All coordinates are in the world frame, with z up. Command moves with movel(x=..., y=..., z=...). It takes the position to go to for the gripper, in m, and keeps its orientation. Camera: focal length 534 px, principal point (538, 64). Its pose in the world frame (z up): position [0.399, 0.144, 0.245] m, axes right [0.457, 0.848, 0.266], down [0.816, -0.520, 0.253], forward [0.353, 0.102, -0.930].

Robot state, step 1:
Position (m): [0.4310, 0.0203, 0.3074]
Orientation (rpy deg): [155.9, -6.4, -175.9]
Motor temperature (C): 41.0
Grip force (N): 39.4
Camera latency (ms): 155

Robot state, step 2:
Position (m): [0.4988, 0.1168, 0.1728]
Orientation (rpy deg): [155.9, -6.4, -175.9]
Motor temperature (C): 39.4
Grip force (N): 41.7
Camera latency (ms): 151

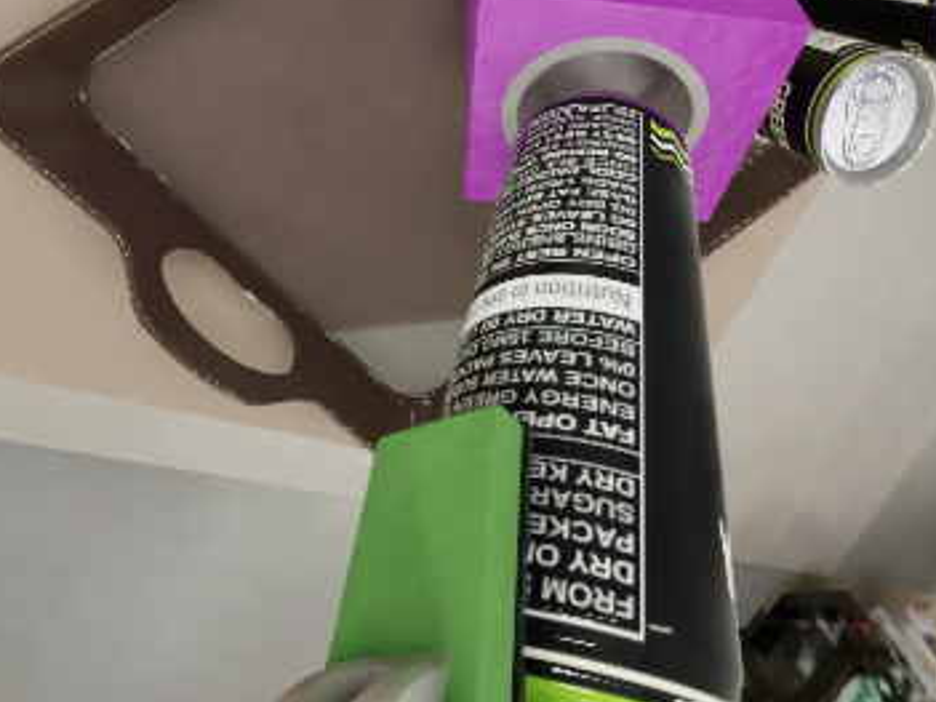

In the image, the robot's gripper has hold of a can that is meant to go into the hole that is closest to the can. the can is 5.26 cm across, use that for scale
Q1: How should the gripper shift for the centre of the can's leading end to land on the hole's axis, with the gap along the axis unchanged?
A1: movel(x=0.4965, y=0.1189, z=0.1744)
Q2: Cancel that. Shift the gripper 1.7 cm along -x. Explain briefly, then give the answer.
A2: Now at [0.4988, 0.1168, 0.1728]
Move by [-0.0170, 0.0000, 0.0000]
x: 0.4988 - 0.0170 = 0.4818
y: 0.1168 + 0.0000 = 0.1168
z: 0.1728 + 0.0000 = 0.1728
=> movel(x=0.4818, y=0.1168, z=0.1728)
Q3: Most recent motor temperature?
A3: 39.4 C
